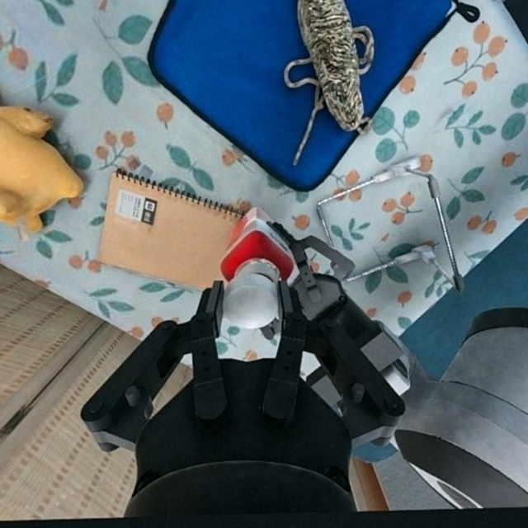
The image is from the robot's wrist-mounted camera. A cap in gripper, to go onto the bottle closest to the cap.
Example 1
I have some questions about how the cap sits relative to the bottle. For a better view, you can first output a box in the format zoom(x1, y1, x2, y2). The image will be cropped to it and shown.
zoom(190, 240, 300, 350)
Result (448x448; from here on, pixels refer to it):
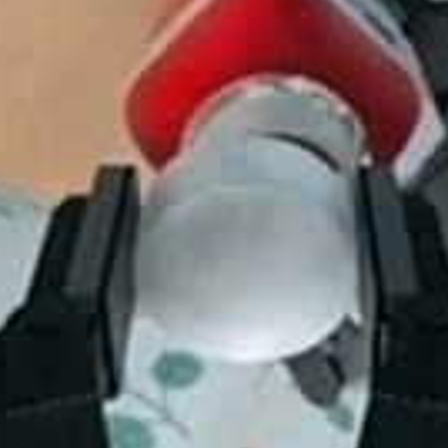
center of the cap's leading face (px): (248, 224)
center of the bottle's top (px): (274, 203)
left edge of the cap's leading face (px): (140, 224)
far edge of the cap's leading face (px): (249, 305)
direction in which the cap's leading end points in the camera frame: [-0.02, -0.52, 0.85]
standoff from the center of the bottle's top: 8 mm
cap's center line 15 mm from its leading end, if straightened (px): (247, 265)
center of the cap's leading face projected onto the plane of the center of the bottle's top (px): (248, 206)
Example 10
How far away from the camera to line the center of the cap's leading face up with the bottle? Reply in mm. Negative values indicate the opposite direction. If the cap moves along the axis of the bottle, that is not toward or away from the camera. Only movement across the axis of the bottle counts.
-1
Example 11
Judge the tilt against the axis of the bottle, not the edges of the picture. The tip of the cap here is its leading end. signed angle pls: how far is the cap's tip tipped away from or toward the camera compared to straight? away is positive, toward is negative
-10°
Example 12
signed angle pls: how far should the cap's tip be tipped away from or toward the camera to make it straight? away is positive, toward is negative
+10°
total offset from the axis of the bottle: 5 mm
